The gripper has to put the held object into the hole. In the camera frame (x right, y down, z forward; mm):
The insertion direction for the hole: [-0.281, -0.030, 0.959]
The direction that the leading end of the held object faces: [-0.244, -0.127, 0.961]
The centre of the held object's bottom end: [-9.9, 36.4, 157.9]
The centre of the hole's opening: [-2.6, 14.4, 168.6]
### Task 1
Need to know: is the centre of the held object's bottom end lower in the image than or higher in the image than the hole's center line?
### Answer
lower
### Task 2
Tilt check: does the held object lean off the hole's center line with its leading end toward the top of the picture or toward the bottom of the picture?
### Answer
up
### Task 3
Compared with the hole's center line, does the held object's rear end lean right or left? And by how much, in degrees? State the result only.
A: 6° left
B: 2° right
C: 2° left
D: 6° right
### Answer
C
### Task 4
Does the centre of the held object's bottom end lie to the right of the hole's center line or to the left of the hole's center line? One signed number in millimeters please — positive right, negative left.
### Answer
-10
